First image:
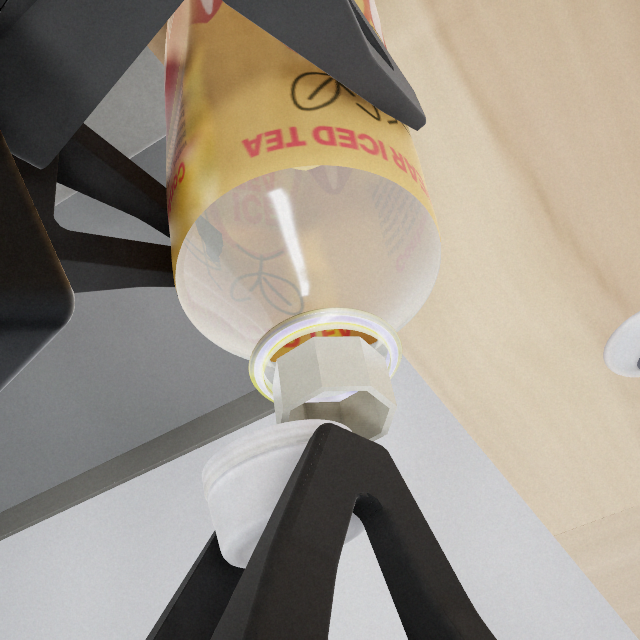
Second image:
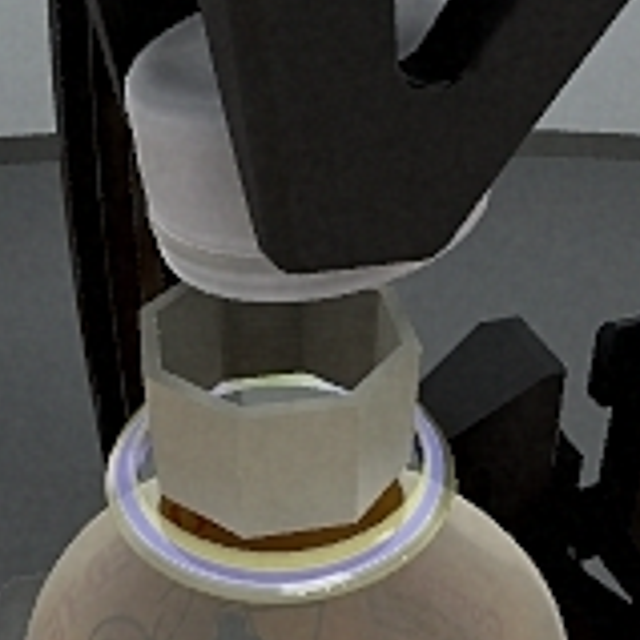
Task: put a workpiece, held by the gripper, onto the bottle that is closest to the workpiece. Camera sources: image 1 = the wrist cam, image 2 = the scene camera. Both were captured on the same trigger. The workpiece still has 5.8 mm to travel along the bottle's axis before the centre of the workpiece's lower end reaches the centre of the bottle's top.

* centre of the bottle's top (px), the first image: [337, 422]
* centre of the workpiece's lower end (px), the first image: [279, 459]
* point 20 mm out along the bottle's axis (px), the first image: [354, 514]
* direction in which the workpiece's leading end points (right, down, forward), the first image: [-0.27, -0.79, 0.54]
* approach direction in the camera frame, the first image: [-0.14, -0.72, 0.68]
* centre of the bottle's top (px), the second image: [276, 326]
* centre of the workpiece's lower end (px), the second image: [321, 199]
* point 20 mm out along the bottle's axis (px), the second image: [278, 94]
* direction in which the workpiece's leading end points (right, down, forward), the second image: [0.03, 0.73, 0.68]
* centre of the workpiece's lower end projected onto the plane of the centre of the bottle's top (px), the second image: [320, 256]
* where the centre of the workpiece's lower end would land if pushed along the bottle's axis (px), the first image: [276, 434]
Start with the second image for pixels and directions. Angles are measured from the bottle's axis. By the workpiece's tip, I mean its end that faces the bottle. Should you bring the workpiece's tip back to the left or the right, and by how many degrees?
The left, 11.2°
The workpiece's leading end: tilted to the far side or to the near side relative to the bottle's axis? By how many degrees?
3.4° to the far side
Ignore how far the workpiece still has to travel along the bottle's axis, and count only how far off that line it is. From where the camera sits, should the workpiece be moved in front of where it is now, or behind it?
in front
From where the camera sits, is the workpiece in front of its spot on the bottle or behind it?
behind
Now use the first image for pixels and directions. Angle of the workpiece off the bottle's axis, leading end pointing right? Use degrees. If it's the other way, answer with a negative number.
-7.4
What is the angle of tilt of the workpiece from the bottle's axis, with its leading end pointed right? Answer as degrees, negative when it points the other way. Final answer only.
-7.4
